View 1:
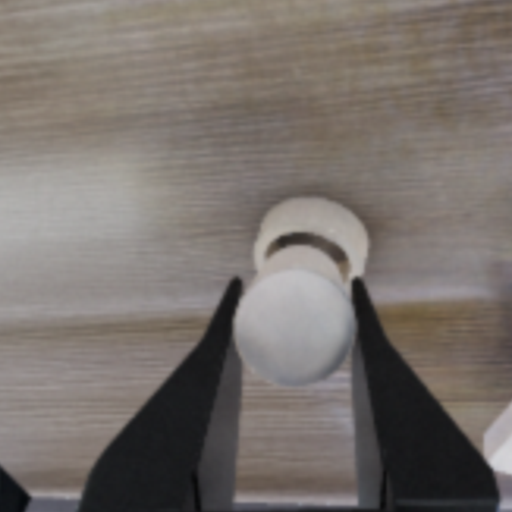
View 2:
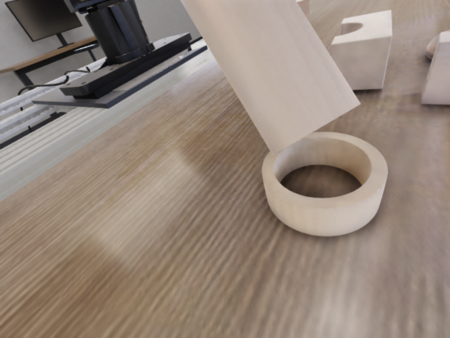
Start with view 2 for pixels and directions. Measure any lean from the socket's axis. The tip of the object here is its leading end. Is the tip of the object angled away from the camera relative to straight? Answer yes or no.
no
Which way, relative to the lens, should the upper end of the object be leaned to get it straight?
Toward the lens
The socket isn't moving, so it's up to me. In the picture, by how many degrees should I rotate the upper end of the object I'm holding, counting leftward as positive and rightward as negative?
-28.9°
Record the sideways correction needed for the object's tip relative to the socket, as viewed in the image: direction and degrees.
Left, 28.9°
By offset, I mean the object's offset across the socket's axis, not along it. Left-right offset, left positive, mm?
1.7 mm
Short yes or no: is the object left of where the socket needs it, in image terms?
Yes
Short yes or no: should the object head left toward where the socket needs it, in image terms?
No
